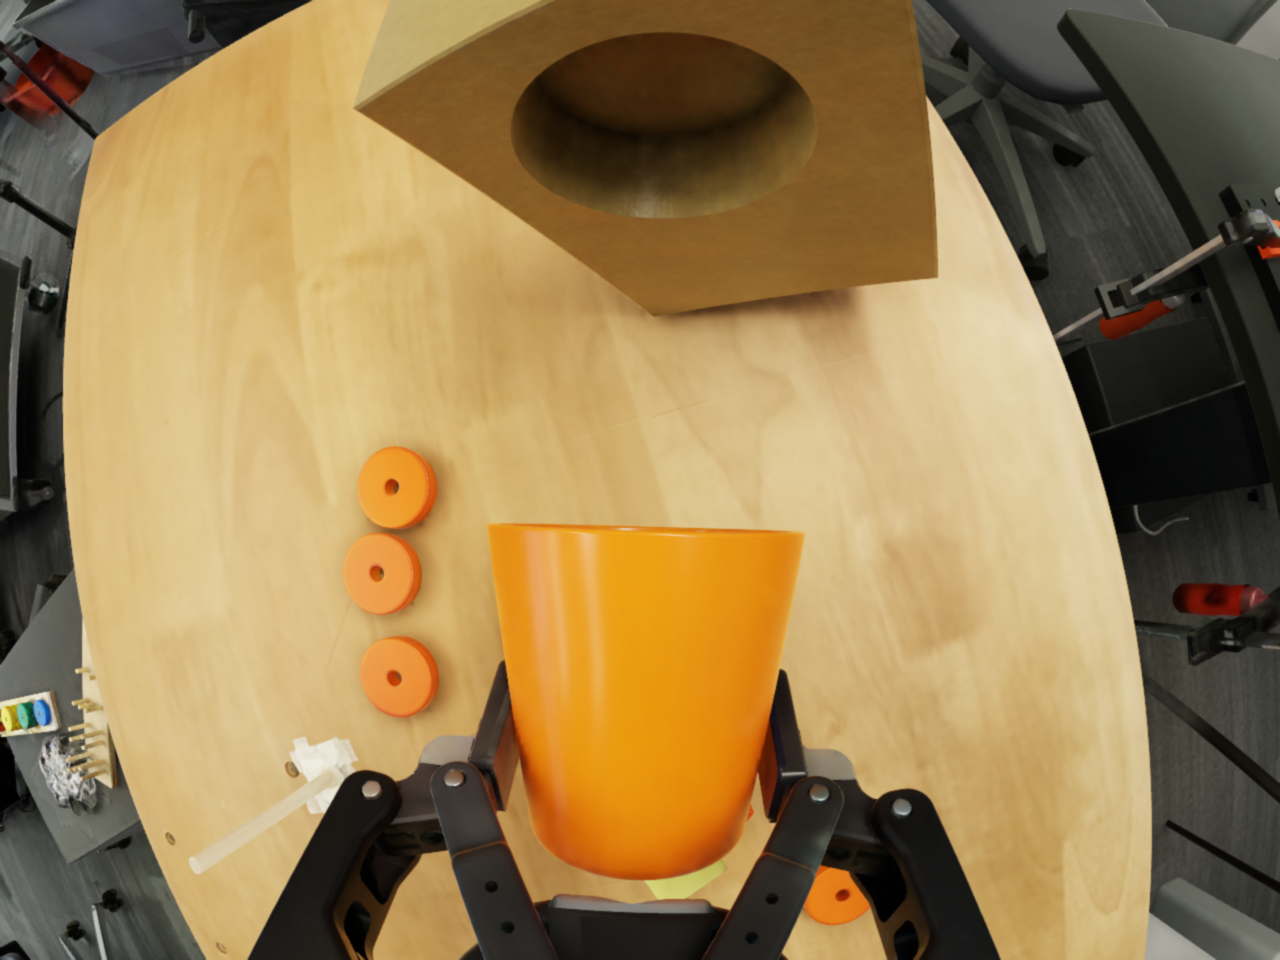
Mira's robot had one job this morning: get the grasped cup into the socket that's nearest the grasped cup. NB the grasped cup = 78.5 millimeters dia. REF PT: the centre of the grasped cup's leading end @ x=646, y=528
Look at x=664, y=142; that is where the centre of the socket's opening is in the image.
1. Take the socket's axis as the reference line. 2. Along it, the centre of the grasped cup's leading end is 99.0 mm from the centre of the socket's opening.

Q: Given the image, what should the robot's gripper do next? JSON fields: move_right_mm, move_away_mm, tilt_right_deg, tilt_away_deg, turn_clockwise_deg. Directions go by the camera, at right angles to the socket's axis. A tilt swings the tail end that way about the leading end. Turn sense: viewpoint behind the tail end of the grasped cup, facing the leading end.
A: {"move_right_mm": 5.1, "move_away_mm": -20.1, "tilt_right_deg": 1, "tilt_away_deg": -3, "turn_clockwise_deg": 0}

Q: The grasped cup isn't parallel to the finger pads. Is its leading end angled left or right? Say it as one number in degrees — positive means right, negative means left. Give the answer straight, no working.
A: 0

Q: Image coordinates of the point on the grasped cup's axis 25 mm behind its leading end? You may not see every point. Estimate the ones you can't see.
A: x=643, y=626

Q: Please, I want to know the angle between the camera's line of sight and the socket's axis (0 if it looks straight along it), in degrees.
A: 51

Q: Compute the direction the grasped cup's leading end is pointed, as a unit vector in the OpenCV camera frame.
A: [0.03, -1.00, 0.07]

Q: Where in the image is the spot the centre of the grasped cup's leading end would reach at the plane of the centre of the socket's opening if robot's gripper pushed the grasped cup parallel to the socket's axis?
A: x=646, y=183
